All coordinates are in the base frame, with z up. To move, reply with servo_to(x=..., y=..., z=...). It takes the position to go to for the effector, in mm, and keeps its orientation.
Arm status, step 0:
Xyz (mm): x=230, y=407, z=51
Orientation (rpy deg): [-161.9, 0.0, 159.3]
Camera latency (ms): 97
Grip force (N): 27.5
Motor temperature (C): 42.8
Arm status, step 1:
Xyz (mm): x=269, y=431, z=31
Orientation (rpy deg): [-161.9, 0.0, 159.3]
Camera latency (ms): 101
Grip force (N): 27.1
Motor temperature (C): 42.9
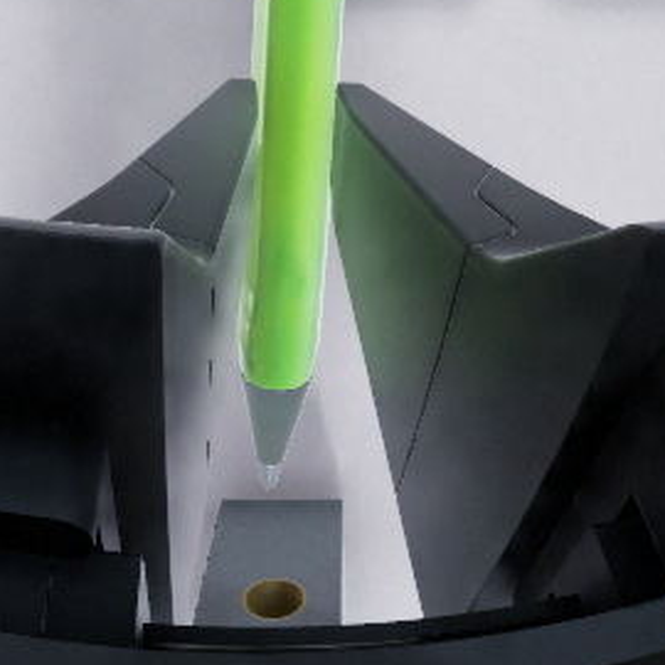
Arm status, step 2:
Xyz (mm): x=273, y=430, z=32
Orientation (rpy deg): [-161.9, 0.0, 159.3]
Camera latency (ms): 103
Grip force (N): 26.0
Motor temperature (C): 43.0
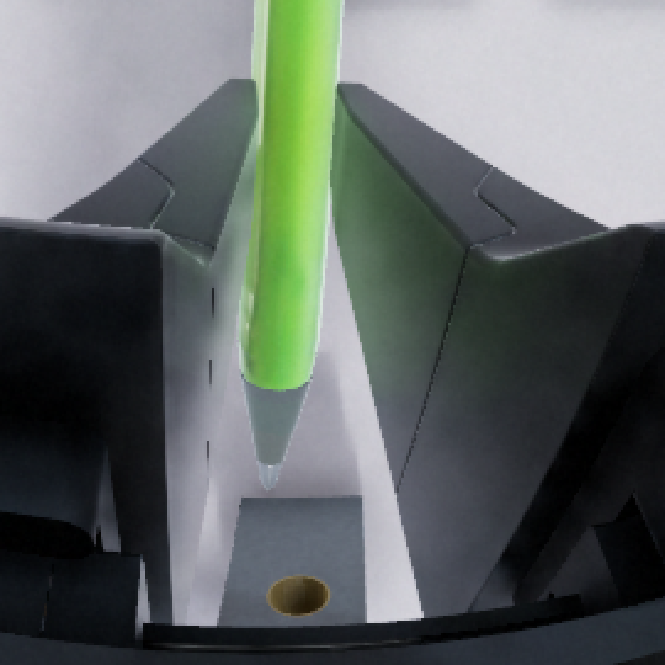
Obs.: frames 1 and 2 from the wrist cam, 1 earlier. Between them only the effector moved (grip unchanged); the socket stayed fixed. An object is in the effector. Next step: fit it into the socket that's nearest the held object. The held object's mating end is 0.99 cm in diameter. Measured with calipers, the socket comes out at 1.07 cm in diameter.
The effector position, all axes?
x=273, y=430, z=32
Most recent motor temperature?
43.0 C
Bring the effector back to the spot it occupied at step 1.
servo_to(x=269, y=431, z=31)
